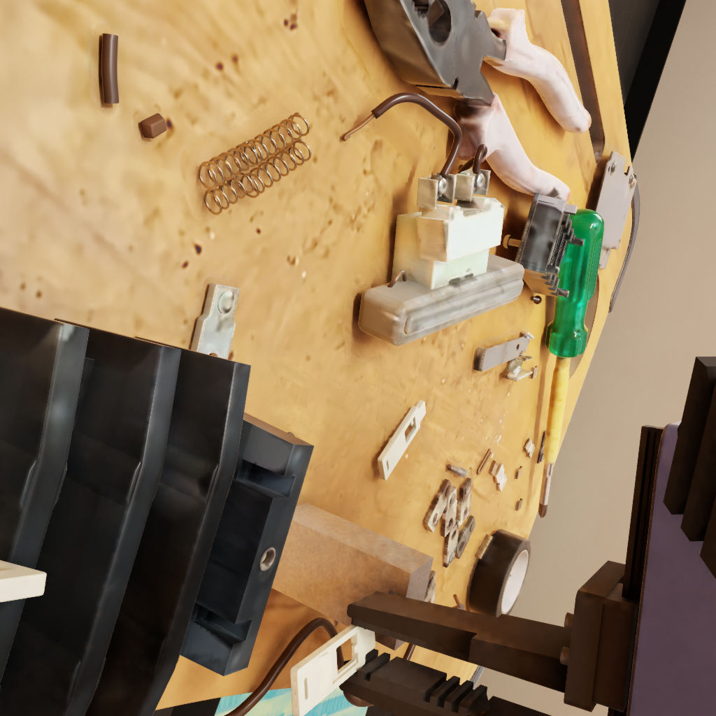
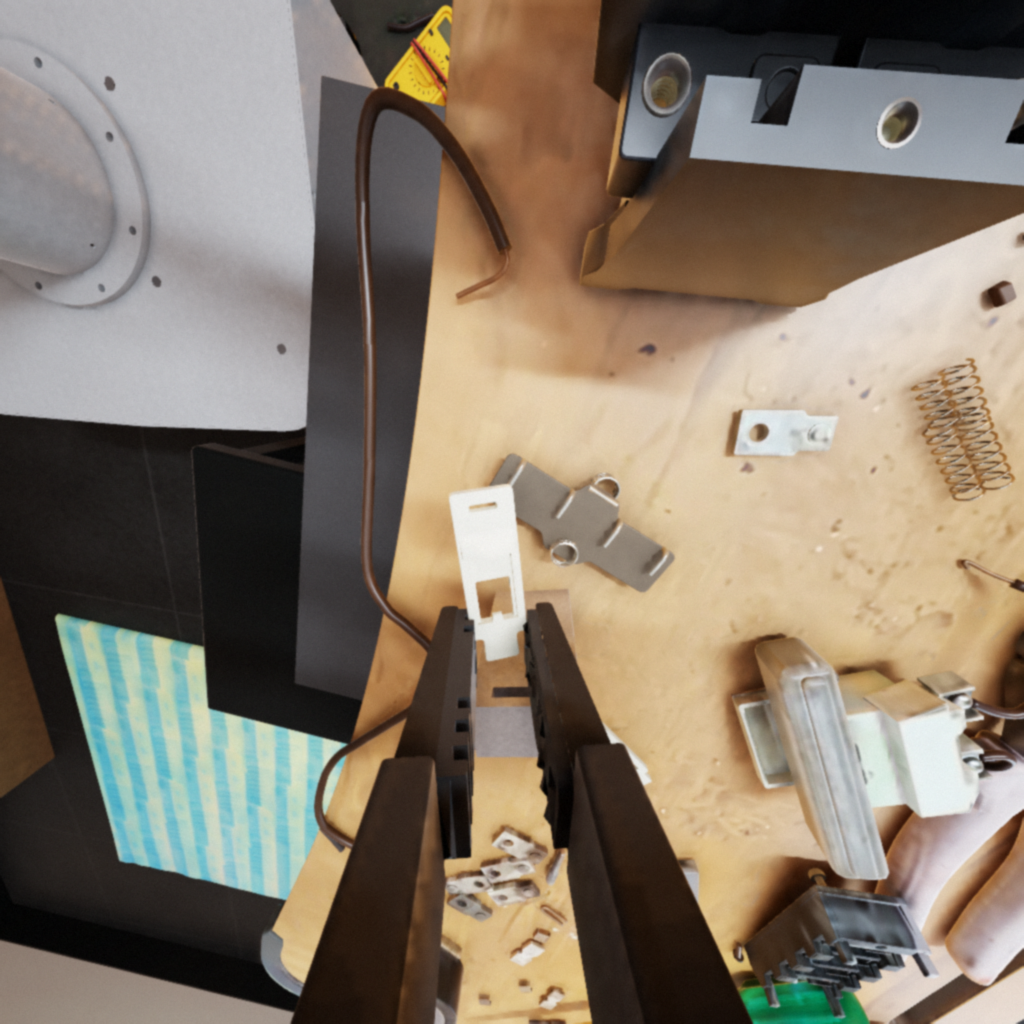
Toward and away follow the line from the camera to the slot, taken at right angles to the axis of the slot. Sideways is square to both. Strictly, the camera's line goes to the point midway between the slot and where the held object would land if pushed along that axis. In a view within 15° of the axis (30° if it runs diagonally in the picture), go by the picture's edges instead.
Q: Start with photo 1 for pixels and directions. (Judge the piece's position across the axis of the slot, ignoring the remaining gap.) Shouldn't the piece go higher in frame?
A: Yes

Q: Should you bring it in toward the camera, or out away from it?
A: In toward the camera

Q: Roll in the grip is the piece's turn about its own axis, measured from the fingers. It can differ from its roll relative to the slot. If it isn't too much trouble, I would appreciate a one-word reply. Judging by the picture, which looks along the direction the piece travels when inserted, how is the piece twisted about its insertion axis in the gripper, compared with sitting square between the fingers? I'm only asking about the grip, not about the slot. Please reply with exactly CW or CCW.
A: CCW

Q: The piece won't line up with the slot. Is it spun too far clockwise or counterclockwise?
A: It's spun 16° too far counterclockwise.

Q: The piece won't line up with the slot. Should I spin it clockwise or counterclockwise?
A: Spin it 16° clockwise.

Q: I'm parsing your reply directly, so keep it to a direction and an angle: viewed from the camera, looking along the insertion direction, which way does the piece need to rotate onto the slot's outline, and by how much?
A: clockwise 16°
